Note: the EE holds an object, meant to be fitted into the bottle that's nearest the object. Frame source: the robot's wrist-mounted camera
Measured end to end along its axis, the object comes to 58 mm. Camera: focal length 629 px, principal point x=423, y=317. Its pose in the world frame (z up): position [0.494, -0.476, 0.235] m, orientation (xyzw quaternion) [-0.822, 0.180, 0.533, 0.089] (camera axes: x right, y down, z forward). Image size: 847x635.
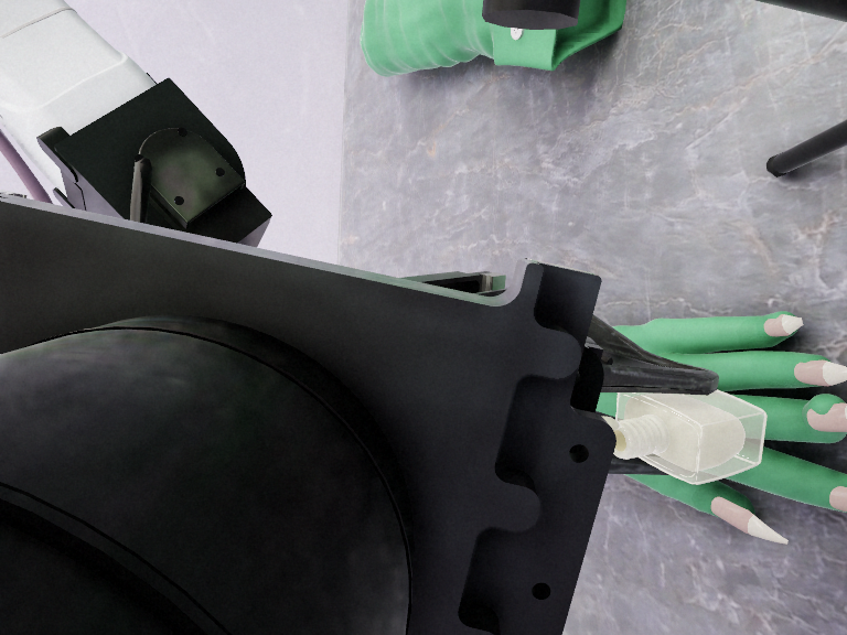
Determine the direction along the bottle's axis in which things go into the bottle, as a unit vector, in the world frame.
[0.00, 0.00, -1.00]
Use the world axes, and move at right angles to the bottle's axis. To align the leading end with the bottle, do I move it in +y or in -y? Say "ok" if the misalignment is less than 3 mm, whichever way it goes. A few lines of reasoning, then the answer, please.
Move down in the image ≈ 4.5 mm, along [-0.13, -0.99, 0.00]
Move away from the camera ≈ 5.6 mm, along [-0.99, 0.13, 0.00]
y: 4.5 × -0.99 + 5.6 × 0.13 = -3.7 mm
Final answer: -y
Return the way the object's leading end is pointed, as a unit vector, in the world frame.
[0.01, -0.23, -0.97]
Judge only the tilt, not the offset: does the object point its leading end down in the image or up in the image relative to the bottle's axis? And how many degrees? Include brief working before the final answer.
Leading end at x=617, y=425
10 mm back along its center line: x=589, y=421
If it were straight, that would be at x=590, y=429
The difference has a component of 8.2 px up in the image
At about 3.53 px/mm, that's 8.2 / 3.53 = 2.3 mm
Its tail end leans asin(2.3 / 10) = 13° that way, so its leading end points down in the image
Final answer: Down, 13°
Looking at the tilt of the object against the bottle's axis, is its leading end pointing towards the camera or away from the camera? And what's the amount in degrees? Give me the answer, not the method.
Towards, 2°
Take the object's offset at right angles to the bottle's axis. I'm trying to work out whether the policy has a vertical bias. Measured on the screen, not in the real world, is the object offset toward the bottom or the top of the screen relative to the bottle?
Top
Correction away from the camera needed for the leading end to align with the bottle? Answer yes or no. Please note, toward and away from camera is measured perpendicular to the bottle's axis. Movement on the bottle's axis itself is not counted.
Yes
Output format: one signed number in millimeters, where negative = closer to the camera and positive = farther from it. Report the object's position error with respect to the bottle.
-5.6
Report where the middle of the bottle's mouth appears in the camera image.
x=617, y=440
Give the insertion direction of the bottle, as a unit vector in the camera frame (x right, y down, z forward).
[0.91, -0.05, 0.42]
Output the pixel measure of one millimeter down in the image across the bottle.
3.4
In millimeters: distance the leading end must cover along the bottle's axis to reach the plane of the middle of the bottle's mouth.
3.4 mm
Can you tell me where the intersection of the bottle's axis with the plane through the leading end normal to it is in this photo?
x=609, y=442
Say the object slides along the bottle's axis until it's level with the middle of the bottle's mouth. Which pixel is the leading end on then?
x=626, y=423
